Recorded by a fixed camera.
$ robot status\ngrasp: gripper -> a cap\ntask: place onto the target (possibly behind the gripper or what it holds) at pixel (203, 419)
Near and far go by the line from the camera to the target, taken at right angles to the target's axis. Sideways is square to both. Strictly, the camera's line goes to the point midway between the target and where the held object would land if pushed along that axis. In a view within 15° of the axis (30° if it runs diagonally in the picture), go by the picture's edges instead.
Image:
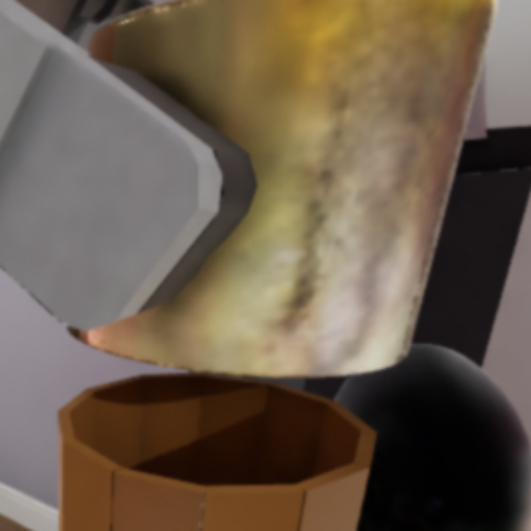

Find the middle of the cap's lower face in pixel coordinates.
[220, 332]
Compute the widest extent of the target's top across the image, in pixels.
321
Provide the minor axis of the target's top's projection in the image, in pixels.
116
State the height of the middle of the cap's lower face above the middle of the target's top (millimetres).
6.9
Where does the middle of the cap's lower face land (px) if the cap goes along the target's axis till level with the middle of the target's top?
[215, 382]
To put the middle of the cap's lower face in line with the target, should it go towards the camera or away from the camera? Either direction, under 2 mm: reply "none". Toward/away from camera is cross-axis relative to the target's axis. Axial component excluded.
Towards
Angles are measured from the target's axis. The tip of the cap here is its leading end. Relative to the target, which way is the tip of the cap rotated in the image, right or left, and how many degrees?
Left, 3 degrees
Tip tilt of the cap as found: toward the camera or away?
As found, the tip is tilted 3° toward the camera.
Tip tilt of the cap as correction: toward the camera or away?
As correction, the tip should be tilted 3° away from the camera.
